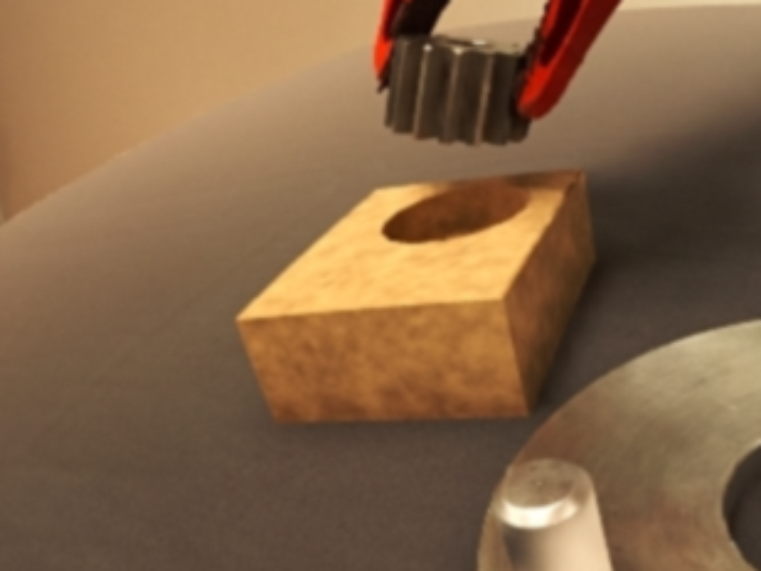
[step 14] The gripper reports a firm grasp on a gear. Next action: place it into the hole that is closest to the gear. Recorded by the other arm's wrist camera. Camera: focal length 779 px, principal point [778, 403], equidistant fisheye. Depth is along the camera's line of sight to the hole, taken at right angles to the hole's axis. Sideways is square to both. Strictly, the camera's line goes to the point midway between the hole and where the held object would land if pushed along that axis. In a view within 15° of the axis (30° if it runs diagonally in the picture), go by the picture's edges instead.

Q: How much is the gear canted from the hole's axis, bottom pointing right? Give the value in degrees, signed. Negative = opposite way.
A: -17
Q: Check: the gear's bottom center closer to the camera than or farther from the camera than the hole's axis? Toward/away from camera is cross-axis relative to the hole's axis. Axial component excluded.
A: Farther
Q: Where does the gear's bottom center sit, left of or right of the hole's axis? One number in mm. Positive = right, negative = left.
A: 4
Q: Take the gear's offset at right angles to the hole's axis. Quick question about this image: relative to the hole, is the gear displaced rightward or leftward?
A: It's displaced rightward.
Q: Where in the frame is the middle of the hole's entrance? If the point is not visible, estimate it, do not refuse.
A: [455, 211]
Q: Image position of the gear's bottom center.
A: [455, 129]
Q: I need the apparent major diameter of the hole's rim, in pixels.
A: 154 px
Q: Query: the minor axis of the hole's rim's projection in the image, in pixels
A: 47 px
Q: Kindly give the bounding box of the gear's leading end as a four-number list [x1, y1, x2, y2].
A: [384, 113, 526, 146]
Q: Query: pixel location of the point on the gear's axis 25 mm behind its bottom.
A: [469, 44]
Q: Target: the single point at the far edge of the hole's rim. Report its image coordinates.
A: [452, 190]
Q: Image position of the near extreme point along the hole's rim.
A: [460, 237]
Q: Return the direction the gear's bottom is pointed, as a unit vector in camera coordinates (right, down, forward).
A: [-0.26, 0.85, 0.46]
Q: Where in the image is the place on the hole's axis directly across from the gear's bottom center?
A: [442, 143]
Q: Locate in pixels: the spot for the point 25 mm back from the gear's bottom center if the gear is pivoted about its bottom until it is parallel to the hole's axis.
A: [443, 45]
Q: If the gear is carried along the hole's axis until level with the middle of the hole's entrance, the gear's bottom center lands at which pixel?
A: [467, 193]
